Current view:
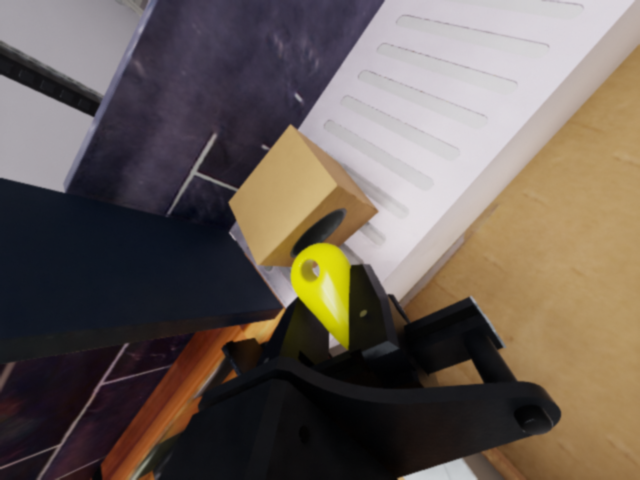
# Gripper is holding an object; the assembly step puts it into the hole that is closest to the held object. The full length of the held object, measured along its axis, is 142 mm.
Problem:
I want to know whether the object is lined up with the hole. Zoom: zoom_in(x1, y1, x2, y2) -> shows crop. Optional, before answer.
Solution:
zoom_in(200, 190, 350, 340)
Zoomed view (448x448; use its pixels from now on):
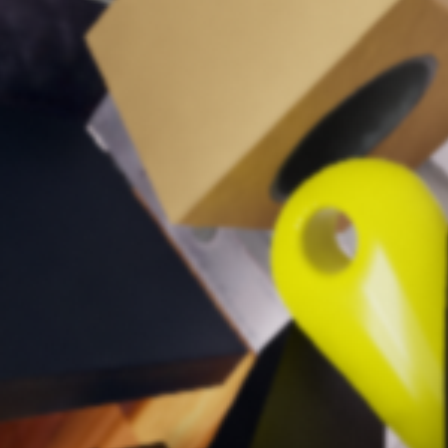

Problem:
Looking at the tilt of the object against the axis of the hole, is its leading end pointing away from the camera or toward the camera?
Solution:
toward

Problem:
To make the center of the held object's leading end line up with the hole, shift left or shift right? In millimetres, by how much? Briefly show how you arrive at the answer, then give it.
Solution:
Leading end at (311, 179), hole at (351, 133)
Gap along the axis ≈ 3.6 mm
Pushed straight in, it lands at (302, 163)
Its miss has a component of 57.7 px left
Scale that way ≈ 5.89 px/mm
Offset = 57.7 / 5.89 = 9.8 mm
=> right, 9.8 mm

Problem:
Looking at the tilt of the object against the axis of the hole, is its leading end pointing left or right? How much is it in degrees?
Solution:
left, 1 degree
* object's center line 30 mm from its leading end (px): (410, 336)
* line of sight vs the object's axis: 75 degrees
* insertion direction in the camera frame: [-0.48, -0.76, 0.44]
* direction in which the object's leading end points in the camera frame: [-0.53, -0.81, 0.26]
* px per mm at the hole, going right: 5.9
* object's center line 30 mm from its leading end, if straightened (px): (402, 335)
